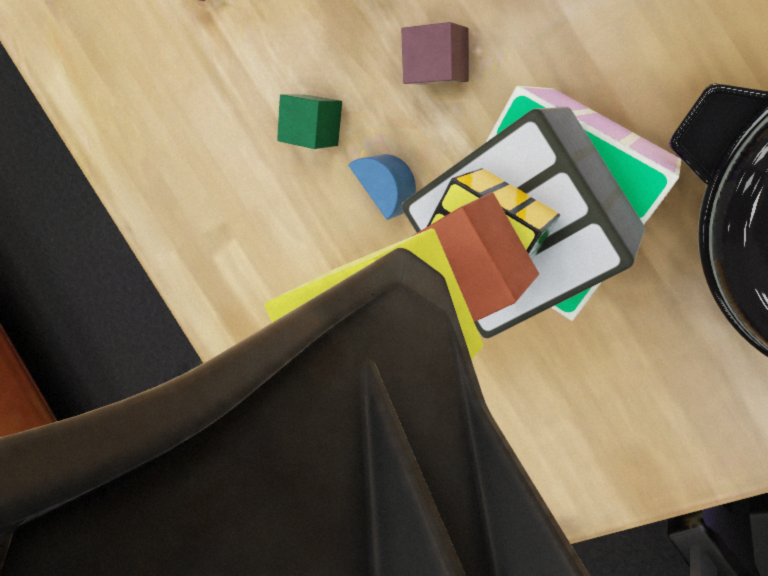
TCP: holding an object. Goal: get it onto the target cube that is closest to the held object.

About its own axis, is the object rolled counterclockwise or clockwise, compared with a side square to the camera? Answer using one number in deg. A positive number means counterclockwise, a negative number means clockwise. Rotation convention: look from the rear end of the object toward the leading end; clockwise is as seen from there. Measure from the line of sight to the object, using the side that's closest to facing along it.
-14.9

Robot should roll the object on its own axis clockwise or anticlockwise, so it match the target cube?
anticlockwise

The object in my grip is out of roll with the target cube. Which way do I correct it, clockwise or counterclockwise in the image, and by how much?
Counterclockwise, by 7.5°.

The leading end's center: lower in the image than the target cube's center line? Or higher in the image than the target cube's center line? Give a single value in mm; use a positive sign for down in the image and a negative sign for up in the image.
0

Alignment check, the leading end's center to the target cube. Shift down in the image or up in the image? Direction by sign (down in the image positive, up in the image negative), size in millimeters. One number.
0
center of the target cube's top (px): (444, 278)
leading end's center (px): (406, 305)
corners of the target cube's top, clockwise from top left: (378, 255), (461, 205), (517, 303), (429, 344)
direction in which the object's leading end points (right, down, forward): [0.44, -0.28, 0.85]
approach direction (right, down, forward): [0.45, -0.28, 0.85]
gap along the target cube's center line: 22 mm
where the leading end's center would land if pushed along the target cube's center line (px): (445, 277)
